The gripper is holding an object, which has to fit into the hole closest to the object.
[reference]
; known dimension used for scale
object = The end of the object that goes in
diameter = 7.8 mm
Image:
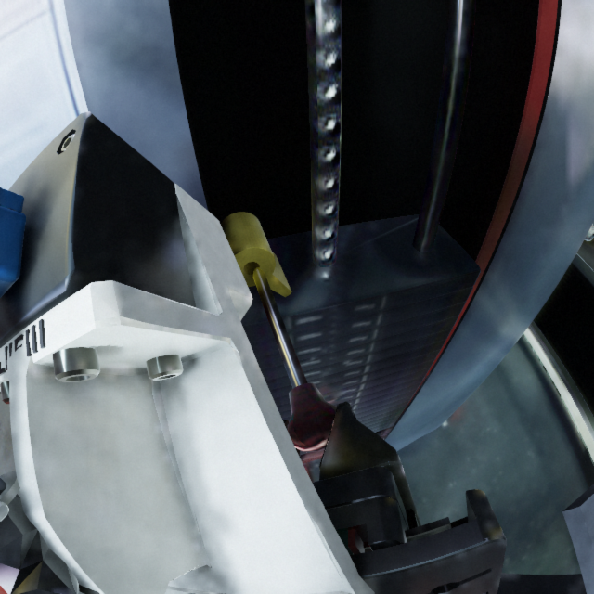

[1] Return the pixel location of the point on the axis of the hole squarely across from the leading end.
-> (252, 271)
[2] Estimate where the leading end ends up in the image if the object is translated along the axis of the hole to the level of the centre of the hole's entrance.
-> (256, 267)
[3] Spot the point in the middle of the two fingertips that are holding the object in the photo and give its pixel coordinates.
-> (317, 422)
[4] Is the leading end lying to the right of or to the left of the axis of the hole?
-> Right
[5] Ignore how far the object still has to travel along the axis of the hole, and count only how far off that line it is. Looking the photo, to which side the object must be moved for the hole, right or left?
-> Left
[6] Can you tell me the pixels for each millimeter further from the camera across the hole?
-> 1.1
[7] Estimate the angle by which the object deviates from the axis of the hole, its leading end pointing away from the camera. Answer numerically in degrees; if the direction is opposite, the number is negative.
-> -4
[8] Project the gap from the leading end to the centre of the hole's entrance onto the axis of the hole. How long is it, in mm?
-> 3 mm
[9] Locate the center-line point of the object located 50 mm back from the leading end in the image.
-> (278, 329)
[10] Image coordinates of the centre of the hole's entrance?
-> (251, 268)
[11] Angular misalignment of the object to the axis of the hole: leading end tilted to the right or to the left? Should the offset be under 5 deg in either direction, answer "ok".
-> ok
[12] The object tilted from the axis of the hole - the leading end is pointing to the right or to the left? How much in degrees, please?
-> Left, 1 deg
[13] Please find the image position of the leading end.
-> (257, 269)
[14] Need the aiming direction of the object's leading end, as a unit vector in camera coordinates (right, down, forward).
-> [-0.33, -0.73, 0.61]
